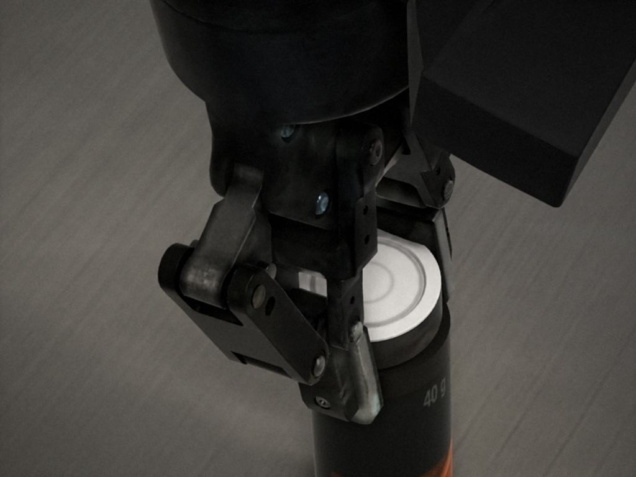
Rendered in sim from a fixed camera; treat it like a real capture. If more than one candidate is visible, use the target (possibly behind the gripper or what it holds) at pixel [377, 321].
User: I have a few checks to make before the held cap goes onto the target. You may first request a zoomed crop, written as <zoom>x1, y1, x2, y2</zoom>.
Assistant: <zoom>270, 137, 610, 477</zoom>
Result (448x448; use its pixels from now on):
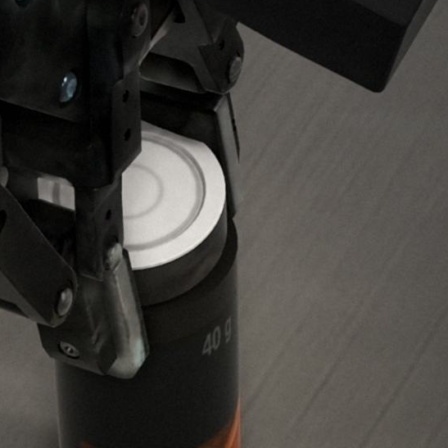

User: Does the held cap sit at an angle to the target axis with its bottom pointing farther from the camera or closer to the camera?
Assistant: farther

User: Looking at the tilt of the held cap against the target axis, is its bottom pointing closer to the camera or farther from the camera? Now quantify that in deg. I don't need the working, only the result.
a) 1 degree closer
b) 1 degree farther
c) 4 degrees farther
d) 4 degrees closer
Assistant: c

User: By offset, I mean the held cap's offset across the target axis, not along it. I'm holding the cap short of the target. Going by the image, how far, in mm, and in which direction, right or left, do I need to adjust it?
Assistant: 2.2 mm, right

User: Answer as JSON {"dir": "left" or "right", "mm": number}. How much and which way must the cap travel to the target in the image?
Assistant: {"dir": "right", "mm": 2.2}

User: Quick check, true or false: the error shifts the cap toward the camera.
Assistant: False

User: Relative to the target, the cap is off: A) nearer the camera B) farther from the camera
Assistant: B

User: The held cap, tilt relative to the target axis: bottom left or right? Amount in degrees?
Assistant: 1 degree right
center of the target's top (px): (141, 242)
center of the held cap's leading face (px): (129, 229)
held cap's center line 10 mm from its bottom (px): (127, 199)
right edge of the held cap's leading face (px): (226, 224)
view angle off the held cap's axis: 39 degrees
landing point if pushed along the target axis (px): (130, 240)
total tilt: 4 degrees
